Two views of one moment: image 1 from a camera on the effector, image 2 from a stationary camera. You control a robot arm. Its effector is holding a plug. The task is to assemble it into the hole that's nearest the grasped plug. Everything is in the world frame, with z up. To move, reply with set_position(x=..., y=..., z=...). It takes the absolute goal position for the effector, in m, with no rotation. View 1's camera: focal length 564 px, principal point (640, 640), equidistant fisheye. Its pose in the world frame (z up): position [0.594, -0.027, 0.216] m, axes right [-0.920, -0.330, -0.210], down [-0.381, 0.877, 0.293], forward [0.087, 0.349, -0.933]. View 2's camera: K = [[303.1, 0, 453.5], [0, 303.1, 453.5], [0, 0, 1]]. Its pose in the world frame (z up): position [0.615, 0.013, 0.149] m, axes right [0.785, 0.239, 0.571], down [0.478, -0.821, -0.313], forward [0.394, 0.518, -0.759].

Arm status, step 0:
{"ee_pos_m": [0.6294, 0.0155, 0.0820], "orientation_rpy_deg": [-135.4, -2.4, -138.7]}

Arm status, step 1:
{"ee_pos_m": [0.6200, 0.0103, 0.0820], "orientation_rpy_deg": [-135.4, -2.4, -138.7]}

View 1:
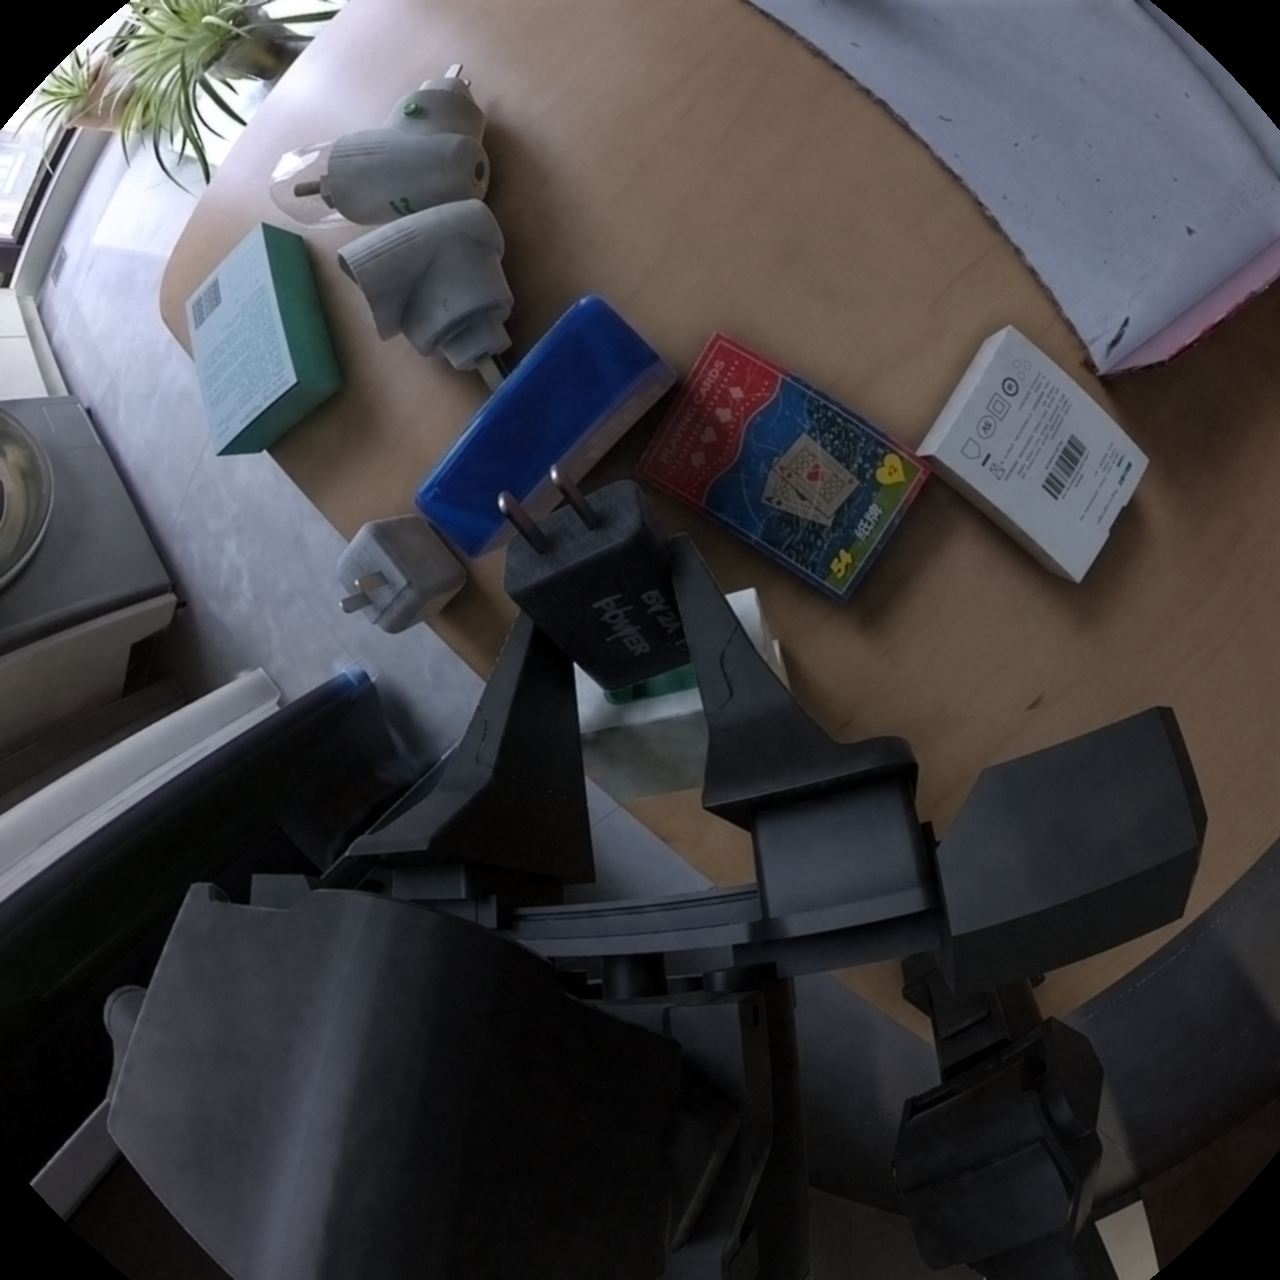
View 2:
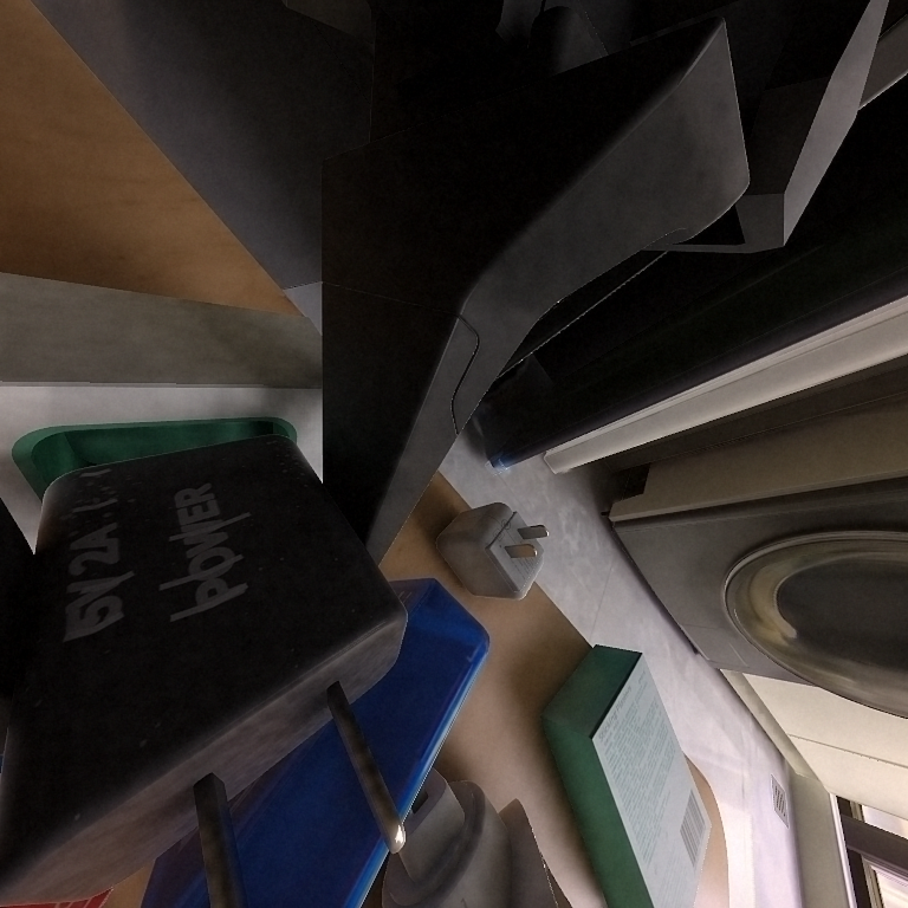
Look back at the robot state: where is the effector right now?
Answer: [0.6200, 0.0103, 0.0820]
